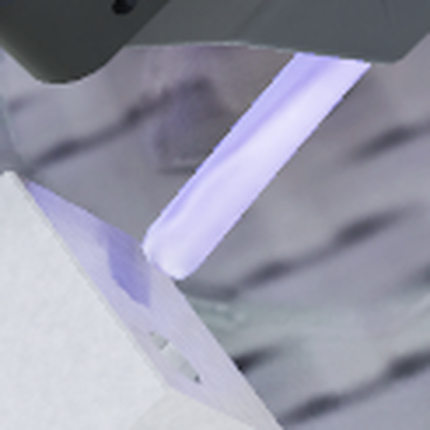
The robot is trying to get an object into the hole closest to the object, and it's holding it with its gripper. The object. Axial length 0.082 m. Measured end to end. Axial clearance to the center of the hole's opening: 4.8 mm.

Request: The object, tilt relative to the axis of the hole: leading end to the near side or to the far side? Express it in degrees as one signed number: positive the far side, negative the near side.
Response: -4.8
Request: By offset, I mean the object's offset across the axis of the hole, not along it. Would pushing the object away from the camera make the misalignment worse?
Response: Yes
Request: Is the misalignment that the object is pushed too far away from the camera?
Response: Yes
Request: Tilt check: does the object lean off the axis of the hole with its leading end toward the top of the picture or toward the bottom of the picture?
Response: Down
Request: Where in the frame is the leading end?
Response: (156, 267)
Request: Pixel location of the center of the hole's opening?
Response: (174, 356)
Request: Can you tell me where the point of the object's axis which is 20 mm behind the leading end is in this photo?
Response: (276, 133)
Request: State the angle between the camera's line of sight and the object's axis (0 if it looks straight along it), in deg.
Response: 83.0
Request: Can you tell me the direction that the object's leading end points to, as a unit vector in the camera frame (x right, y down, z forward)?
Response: [-0.65, 0.73, 0.20]
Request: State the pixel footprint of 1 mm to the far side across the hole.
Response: 2.0
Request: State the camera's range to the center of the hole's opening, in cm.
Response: 38.0 cm
